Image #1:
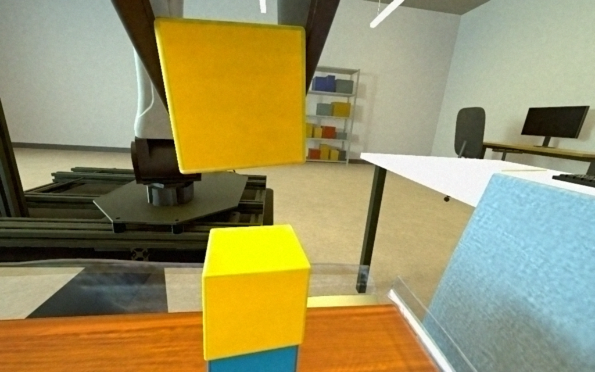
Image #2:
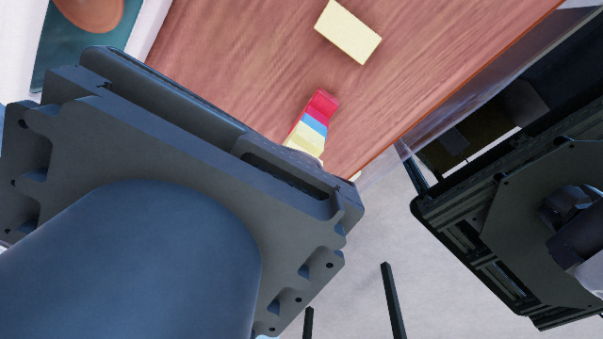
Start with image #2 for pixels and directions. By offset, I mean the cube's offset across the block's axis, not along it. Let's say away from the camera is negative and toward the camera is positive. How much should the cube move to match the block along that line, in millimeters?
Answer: -4.6 mm
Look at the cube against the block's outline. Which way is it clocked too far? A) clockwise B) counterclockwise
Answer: B
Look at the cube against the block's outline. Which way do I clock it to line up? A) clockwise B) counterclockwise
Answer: A
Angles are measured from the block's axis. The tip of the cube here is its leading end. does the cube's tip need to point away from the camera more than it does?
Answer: no
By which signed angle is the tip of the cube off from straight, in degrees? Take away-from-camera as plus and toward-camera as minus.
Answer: +6.2°
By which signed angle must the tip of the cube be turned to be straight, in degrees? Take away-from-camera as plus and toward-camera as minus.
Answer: -6.2°
